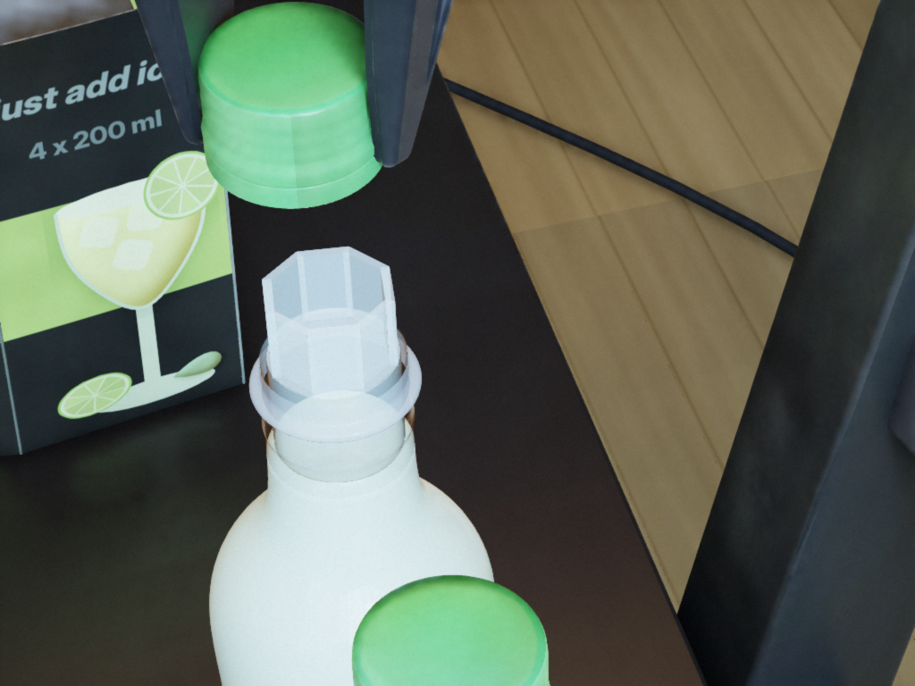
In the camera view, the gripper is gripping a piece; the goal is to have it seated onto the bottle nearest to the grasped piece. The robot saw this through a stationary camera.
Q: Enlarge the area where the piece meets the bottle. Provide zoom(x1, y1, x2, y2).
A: zoom(10, 0, 530, 520)
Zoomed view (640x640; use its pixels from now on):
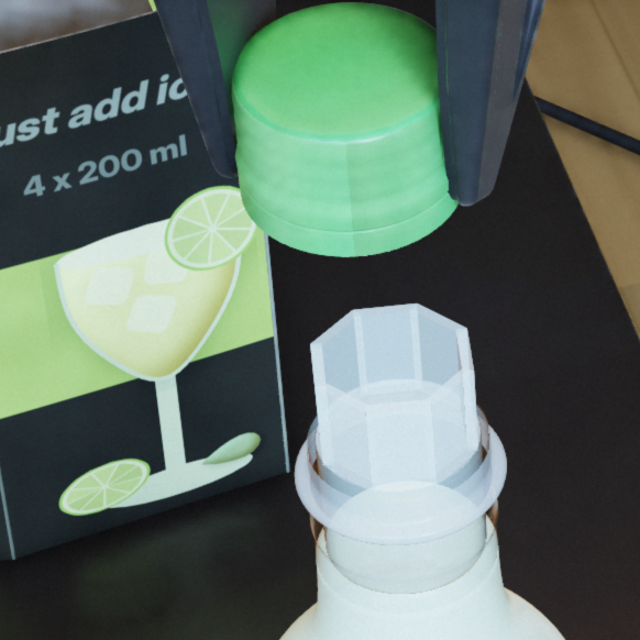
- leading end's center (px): [353, 182]
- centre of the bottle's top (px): [391, 357]
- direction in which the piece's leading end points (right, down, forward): [0.02, 0.70, 0.71]
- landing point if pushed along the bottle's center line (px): [370, 374]
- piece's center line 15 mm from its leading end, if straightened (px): [343, 74]
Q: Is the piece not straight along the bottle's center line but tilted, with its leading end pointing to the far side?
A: yes
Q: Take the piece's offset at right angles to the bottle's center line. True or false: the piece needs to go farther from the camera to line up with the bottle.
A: True
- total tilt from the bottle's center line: 3°
